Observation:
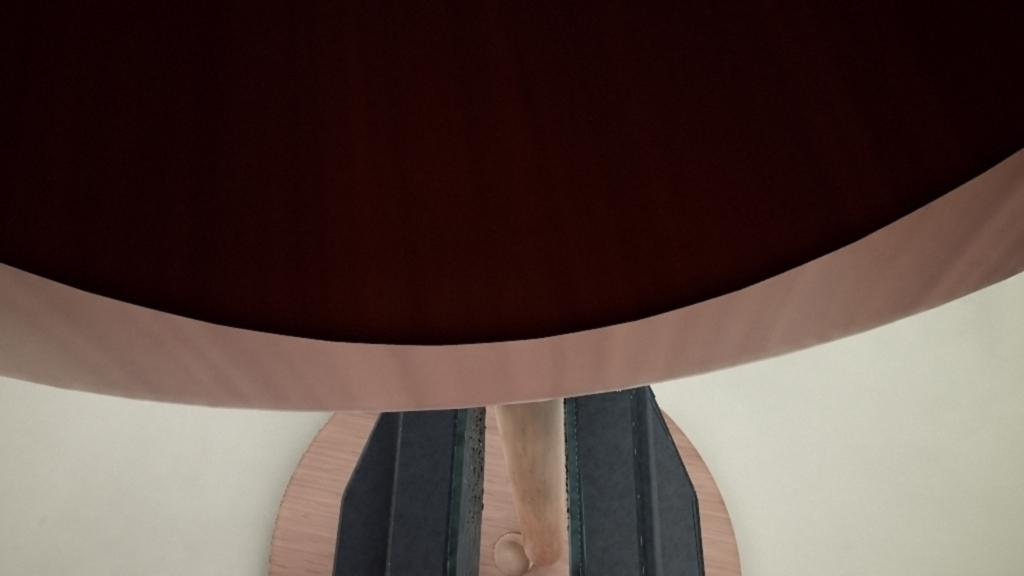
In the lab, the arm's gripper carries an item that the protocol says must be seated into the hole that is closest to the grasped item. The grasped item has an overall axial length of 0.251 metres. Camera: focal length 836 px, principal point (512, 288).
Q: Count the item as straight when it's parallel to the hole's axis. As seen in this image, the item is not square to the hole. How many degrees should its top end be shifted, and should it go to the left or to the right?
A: 11.8 degrees, to the right
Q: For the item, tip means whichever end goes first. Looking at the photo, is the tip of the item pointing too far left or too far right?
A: It's pointing too far right.
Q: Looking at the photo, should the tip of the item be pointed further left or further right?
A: It should be pointed further left.
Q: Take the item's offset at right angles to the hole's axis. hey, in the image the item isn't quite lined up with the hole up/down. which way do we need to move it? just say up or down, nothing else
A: down
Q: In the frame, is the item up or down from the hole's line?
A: It's up from the line in the frame.
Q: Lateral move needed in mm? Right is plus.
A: -8 mm
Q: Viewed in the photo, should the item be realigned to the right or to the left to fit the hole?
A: Left
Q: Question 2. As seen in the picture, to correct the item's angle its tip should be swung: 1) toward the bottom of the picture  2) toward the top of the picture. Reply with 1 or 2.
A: 1
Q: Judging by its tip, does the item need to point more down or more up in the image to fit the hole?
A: down
